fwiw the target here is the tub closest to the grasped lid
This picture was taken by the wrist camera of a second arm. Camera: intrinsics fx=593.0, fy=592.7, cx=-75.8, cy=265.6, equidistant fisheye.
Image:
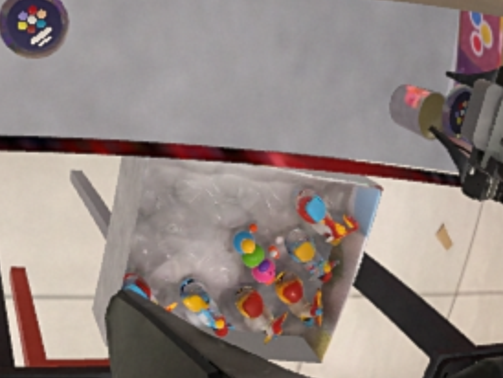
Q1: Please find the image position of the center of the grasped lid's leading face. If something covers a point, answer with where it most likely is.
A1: (458,111)
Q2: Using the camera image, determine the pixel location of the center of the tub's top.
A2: (434,116)
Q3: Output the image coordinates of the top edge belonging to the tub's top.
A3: (437,101)
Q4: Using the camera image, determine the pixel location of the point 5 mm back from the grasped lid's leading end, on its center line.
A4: (462,113)
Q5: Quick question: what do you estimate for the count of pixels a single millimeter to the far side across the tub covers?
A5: 0.7
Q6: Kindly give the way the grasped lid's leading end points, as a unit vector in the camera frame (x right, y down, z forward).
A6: [-0.03, -0.50, 0.86]
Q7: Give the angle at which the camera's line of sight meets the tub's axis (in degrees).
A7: 46.3 degrees
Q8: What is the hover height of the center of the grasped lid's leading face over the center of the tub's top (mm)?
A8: 28.8 mm
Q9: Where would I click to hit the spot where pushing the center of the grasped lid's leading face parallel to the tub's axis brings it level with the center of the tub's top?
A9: (437,103)
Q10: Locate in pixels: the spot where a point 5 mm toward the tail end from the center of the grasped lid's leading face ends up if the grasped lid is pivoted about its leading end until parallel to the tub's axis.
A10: (462,112)
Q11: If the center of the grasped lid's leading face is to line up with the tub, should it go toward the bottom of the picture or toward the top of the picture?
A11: Down
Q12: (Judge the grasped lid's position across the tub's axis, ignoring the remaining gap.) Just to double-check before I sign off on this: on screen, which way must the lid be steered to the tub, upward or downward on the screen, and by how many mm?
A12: Downward, 11.9 mm
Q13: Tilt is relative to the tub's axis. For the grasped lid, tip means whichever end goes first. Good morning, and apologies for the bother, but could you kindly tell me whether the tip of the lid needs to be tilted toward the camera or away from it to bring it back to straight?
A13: Away
